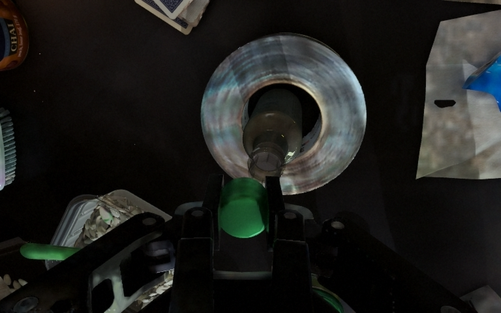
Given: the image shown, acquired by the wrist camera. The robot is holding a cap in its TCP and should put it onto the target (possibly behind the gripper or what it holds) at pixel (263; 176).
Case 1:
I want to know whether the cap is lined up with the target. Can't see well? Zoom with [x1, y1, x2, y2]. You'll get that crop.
[210, 120, 320, 230]
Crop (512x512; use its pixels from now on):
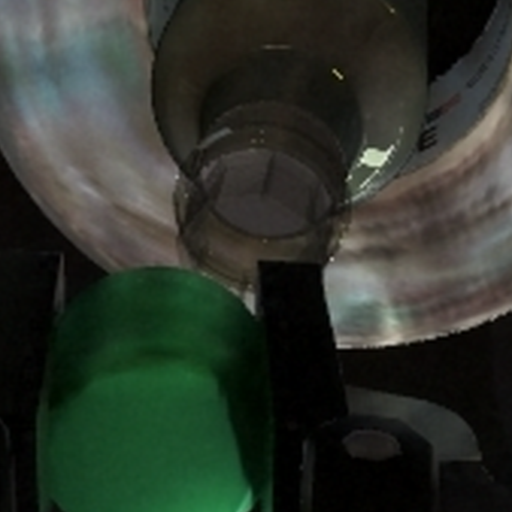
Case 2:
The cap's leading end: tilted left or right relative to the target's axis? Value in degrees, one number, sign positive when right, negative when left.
-9
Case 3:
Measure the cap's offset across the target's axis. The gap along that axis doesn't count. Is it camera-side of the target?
Yes.
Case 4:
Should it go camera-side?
No.
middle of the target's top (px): (249, 260)
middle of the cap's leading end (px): (157, 361)
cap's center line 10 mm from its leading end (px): (156, 410)
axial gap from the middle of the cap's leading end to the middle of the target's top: 34 mm
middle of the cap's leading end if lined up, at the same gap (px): (219, 390)
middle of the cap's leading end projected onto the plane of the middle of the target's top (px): (196, 236)
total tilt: 9 degrees
